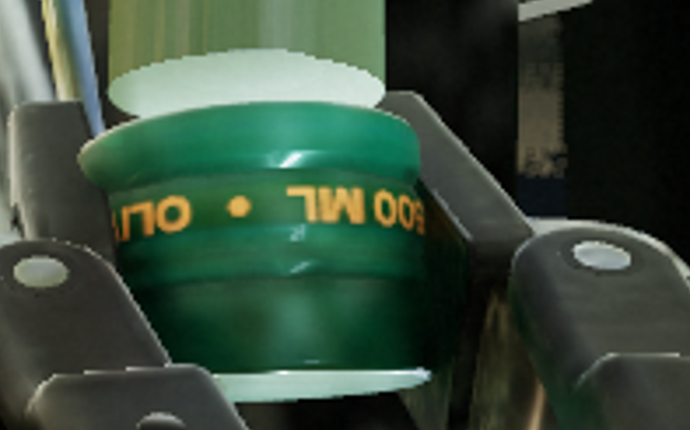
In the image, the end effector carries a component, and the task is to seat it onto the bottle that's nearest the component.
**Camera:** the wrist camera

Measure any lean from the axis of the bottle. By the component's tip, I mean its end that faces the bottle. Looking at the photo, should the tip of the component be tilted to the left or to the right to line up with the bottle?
To the right.

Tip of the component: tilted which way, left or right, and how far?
4° to the left

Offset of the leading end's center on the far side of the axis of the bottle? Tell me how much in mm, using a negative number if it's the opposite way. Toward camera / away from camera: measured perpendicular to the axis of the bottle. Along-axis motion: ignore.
0.3

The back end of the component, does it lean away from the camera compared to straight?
Yes

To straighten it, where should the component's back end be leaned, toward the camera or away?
It should be leaned toward the camera.
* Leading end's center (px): (242, 140)
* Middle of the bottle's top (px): (243, 94)
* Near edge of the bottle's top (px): (244, 52)
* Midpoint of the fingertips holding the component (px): (205, 182)
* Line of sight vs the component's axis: 77°
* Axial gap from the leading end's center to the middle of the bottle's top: 4.4 mm
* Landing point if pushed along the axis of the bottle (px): (242, 95)
